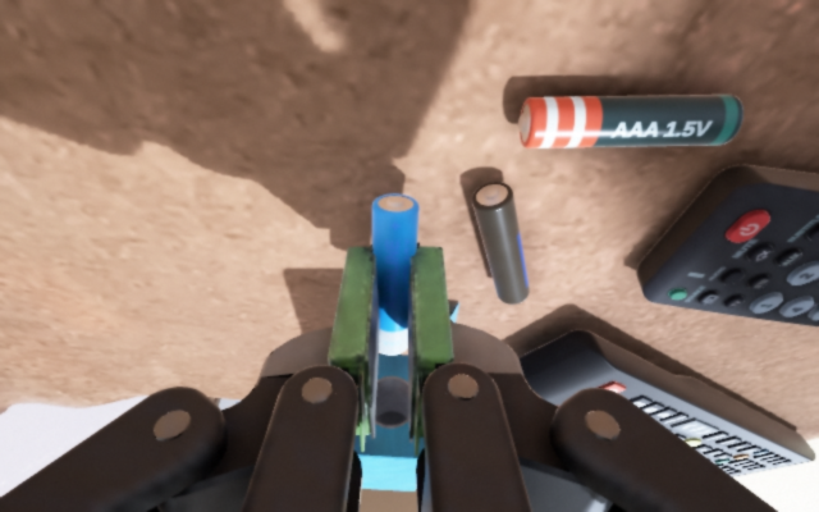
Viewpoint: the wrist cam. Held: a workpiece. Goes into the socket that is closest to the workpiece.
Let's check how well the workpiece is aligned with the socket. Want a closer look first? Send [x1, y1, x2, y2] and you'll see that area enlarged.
[220, 220, 480, 480]
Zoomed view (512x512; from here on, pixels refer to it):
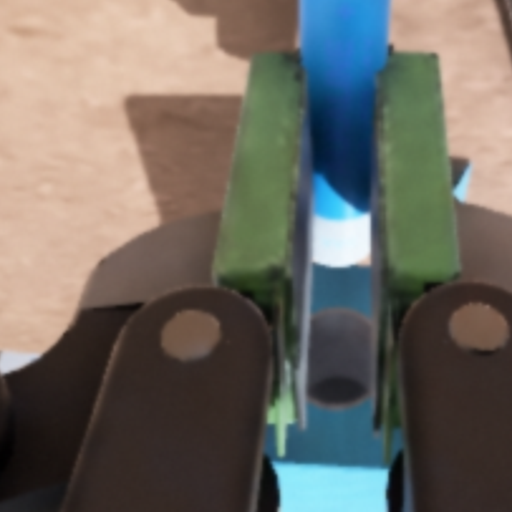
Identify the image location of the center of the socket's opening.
(336, 356)
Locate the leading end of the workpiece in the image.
(337, 240)
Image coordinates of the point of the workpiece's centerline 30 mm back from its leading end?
(343, 65)
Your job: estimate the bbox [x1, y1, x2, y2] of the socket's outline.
[289, 312, 383, 404]
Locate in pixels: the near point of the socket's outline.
(337, 404)
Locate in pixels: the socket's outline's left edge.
(289, 357)
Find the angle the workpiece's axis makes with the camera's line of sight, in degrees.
44 degrees
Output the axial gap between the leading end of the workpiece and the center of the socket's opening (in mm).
18.7 mm
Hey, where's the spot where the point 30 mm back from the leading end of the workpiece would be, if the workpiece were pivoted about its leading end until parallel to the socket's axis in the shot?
(336, 107)
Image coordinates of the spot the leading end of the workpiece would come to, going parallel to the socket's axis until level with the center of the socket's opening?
(338, 300)
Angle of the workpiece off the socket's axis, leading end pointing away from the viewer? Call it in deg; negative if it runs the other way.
-14
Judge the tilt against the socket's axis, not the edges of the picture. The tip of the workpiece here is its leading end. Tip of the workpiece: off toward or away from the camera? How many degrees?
Toward, 14°
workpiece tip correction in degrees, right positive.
2
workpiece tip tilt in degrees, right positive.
-2
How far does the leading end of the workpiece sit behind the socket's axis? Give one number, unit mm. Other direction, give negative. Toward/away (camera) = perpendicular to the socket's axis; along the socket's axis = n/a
9.1
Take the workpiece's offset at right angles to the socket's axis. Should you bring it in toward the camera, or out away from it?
In toward the camera
